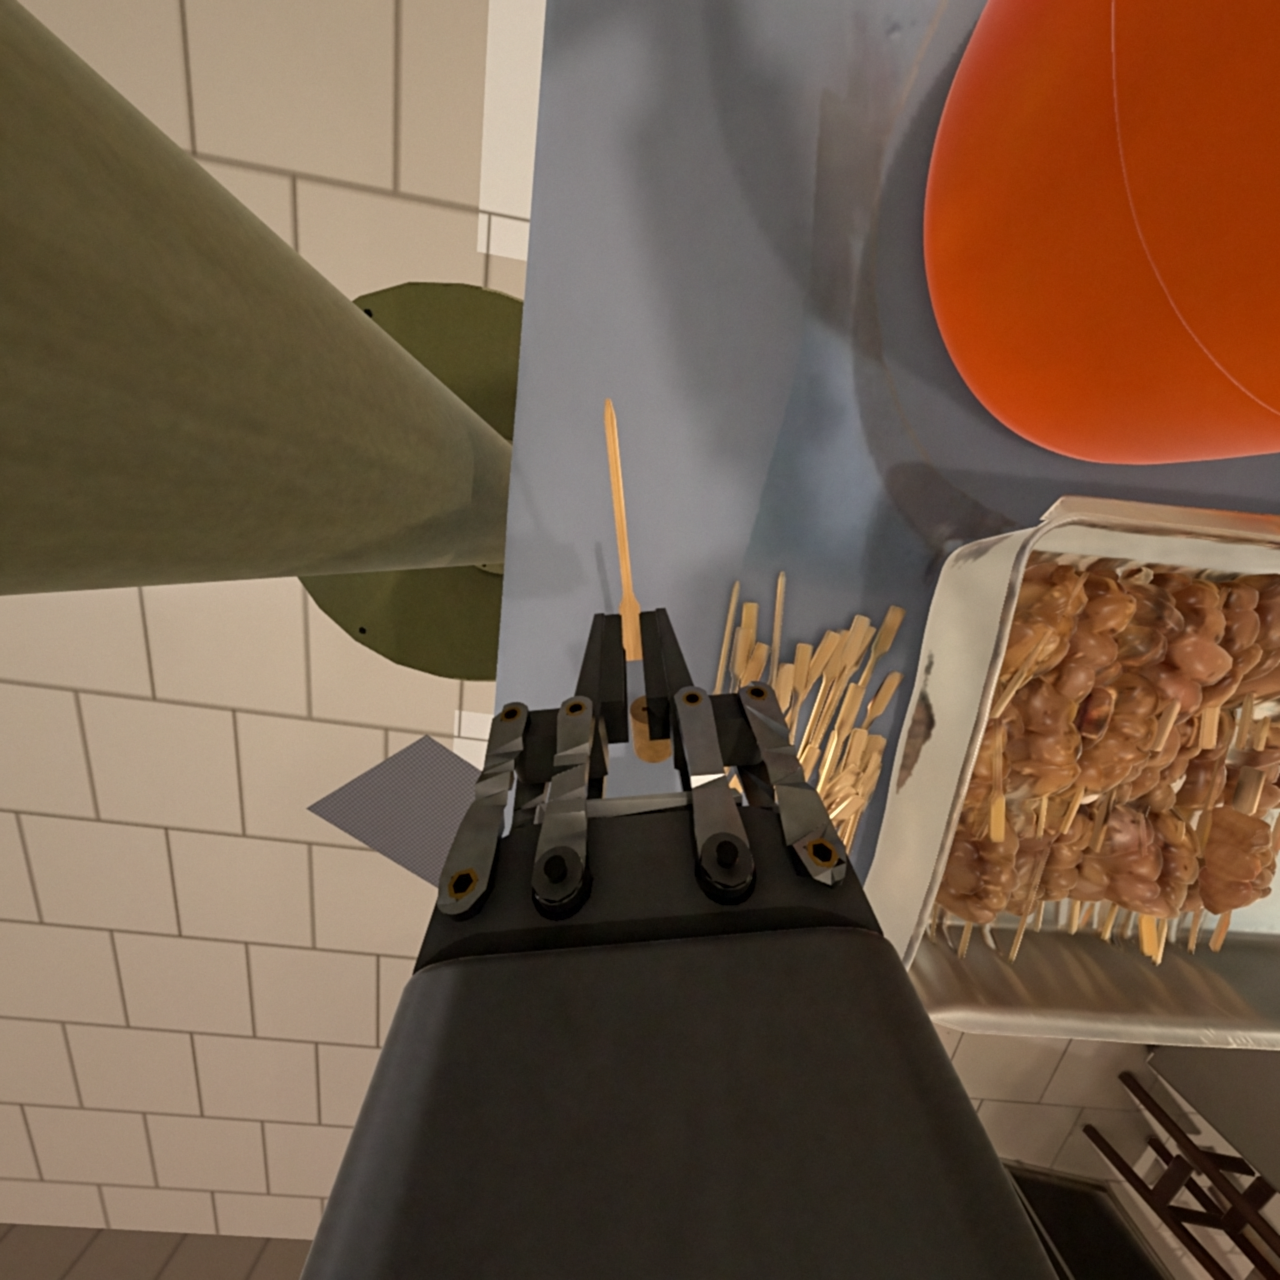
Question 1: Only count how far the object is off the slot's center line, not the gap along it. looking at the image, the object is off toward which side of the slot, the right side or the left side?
the left side

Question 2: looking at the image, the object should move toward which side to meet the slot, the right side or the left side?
the right side

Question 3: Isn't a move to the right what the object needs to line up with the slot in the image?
Yes

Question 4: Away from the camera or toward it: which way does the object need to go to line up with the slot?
toward

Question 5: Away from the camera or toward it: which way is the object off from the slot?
away
